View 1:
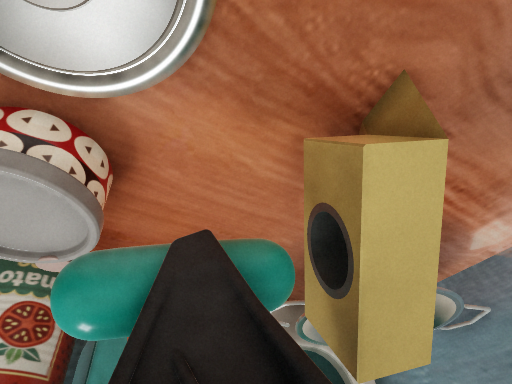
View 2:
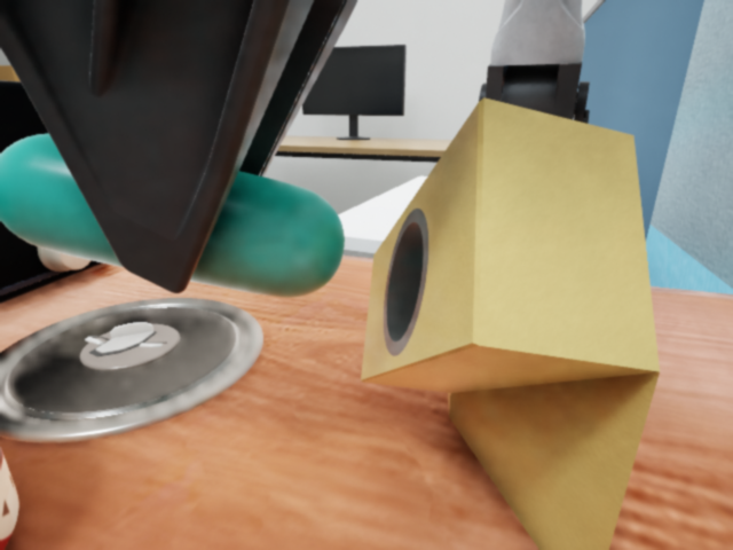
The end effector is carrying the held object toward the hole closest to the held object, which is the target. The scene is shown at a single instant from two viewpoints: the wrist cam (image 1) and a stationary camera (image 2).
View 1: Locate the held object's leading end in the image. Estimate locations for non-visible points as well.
(290, 271)
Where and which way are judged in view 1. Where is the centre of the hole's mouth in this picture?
(327, 249)
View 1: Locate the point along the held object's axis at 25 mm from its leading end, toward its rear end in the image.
(221, 279)
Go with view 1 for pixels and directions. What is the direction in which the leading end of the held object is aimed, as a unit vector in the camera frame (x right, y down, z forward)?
[0.93, -0.03, 0.35]
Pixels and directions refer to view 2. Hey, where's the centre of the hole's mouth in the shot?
(402, 281)
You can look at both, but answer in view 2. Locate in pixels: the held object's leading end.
(343, 253)
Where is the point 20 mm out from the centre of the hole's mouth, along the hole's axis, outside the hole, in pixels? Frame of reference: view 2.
(319, 267)
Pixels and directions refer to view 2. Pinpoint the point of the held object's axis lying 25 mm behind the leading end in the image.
(231, 229)
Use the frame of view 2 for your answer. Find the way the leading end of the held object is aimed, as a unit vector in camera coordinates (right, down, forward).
[0.98, 0.21, 0.07]
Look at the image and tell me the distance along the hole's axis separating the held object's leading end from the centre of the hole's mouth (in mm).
15.5
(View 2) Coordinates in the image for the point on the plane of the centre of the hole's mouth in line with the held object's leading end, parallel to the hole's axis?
(409, 265)
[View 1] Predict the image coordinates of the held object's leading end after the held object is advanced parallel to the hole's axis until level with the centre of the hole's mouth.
(330, 264)
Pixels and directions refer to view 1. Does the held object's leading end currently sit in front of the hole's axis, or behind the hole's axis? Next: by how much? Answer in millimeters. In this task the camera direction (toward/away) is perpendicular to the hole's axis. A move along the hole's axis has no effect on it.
0.4 mm in front
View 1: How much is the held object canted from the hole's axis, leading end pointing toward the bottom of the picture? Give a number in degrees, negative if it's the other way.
2.5
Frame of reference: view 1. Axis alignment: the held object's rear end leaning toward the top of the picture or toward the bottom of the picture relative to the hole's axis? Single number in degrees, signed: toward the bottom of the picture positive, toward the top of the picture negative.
-2.5
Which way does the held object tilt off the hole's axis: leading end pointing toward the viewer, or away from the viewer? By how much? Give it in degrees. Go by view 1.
5.9° away
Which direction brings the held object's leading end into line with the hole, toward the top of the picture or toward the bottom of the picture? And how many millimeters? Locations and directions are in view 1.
5.2 mm up
